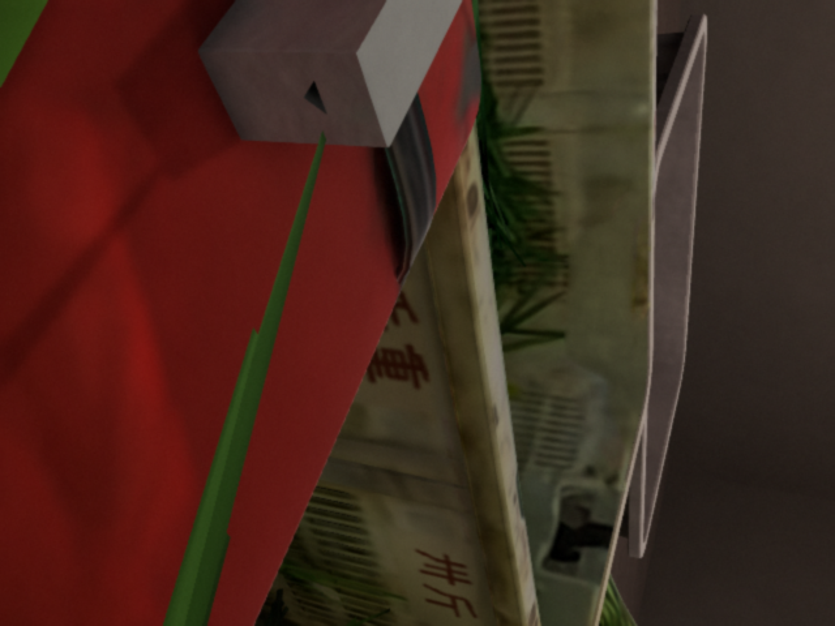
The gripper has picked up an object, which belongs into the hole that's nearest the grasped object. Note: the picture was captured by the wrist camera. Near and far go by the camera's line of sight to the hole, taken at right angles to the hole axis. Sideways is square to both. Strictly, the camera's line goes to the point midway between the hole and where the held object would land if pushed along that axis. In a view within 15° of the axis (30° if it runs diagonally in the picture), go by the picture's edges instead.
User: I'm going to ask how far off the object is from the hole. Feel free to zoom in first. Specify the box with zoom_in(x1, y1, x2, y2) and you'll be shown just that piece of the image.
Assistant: zoom_in(110, 0, 410, 300)
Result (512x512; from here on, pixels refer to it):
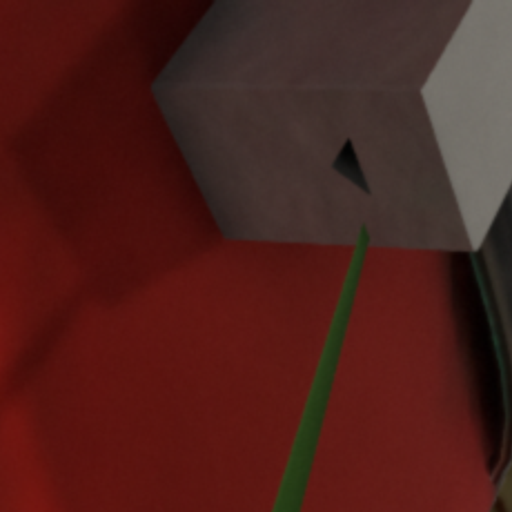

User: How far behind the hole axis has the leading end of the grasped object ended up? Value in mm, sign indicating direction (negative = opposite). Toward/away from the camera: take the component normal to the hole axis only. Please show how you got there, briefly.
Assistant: Leading end at (364, 230), hole at (345, 166)
Gap along the axis ≈ 3.5 mm
Pushed straight in, it lands at (378, 204)
Its miss has a component of 14.3 px away from the viewer
Scale that way ≈ 7.39 px/mm
Offset = 14.3 / 7.39 = 1.9 mm
Answer: 1.9

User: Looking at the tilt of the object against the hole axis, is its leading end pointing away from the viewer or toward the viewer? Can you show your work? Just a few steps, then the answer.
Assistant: If it were straight, the object would be seen about 49° from end-on
It's seen about 42° from end-on
Its rear end leans 49 - 42 = 7° toward the viewer, so its leading end points away from the viewer
Answer: Away

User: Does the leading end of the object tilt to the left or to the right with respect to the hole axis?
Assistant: Left

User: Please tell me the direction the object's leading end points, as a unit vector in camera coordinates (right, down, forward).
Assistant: [0.12, -0.78, 0.61]

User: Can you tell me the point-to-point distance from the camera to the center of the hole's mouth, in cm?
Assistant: 13.8 cm

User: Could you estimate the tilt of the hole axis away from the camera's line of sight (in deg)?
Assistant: 48 deg
